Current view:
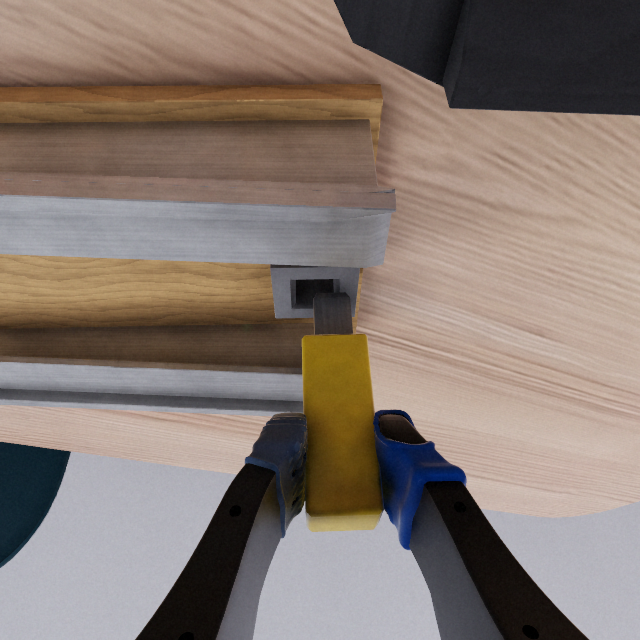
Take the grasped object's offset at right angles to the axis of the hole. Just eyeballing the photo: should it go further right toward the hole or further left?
It should go further left.
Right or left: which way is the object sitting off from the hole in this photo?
right
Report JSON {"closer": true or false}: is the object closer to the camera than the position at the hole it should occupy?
{"closer": false}
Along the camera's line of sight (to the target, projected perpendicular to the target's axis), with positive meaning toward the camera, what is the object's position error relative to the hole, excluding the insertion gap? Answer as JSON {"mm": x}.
{"mm": -3.4}
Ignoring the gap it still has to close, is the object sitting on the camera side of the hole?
No
